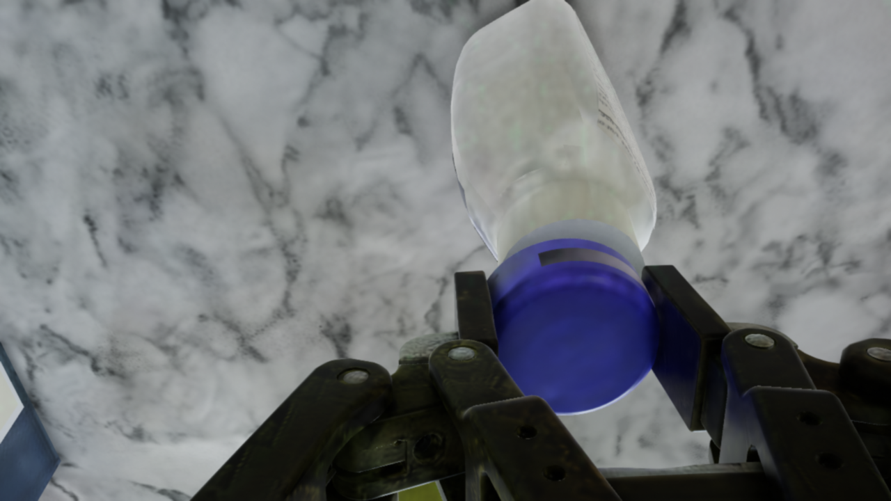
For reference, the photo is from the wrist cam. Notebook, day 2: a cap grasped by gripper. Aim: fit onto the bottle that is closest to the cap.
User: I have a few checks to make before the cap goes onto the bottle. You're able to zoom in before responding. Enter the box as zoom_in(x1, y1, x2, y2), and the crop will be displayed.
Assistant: zoom_in(420, 160, 730, 470)
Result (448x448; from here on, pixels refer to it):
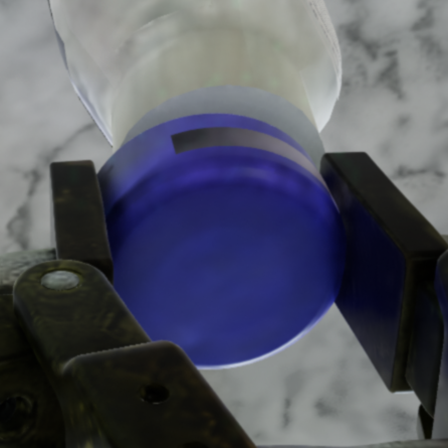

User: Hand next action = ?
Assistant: Tilt the cap's rear end 5 degrees left and 5 degrees to the far side, pivoting on its leading end. Move the cap 4.0 mm right. Then guide it straight on.
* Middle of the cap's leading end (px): (202, 215)
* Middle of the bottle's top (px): (219, 172)
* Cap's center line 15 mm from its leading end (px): (218, 269)
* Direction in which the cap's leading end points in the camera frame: [-0.03, -0.47, 0.88]
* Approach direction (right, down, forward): [0.04, -0.57, 0.82]
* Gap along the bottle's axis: 10.3 mm
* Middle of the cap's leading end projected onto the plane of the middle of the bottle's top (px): (196, 178)
